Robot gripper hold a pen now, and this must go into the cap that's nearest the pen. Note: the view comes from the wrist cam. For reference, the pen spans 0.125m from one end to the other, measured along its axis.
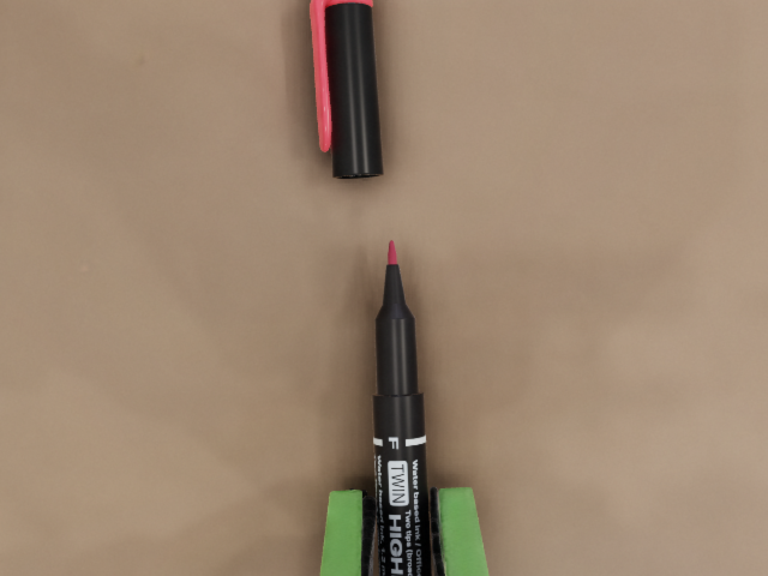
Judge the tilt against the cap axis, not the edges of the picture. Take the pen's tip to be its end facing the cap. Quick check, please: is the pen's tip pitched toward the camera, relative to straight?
No
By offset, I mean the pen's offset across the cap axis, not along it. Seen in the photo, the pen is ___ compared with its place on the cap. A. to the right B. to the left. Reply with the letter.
A
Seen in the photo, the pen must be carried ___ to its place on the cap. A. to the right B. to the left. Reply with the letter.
B
